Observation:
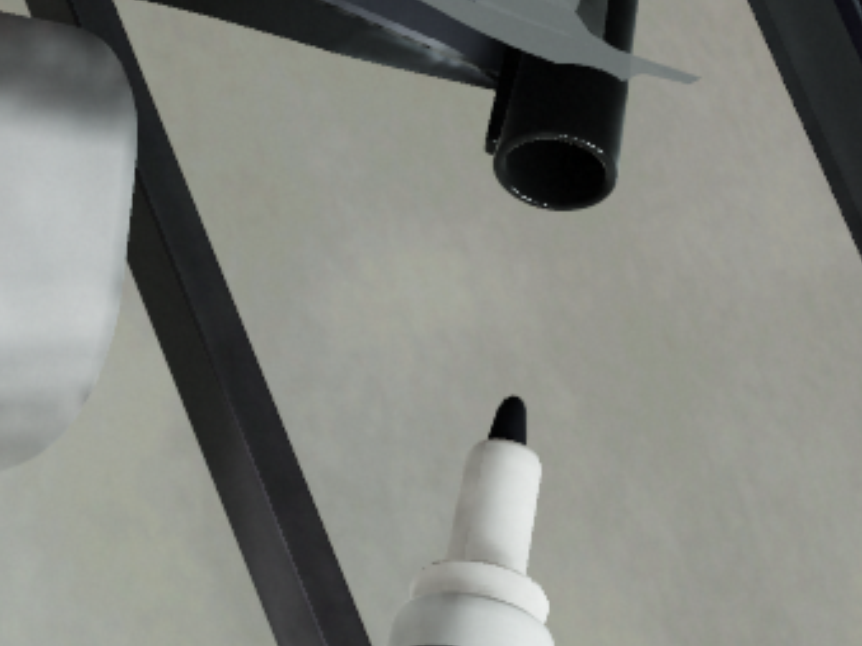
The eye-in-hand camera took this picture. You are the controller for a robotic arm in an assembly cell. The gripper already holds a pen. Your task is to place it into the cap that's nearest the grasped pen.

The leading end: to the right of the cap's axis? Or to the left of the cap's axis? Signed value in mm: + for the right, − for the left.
0.3
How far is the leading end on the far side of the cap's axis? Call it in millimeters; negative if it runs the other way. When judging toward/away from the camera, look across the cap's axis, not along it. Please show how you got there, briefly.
Leading end at [514, 397], cap at [554, 174]
Gap along the axis ≈ 34.5 mm
Pushed straight in, it lands at [565, 128]
Its miss has a component of 47.0 px nearer to the camera
Scale that way ≈ 5.6 px/mm
Offset = 47.0 / 5.6 = 8.4 mm
Answer: -8.4
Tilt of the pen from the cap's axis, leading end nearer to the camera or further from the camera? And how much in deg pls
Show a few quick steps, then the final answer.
If it were straight, the pen would be seen about 61° from end-on
It's seen about 54° from end-on
Its rear end leans 61 - 54 = 7° nearer to the camera, so its leading end points further from the camera
Answer: Further, 7 degrees
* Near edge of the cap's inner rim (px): [560, 142]
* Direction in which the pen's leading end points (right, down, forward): [0.21, -0.80, 0.57]
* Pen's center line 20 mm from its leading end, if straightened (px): [480, 580]
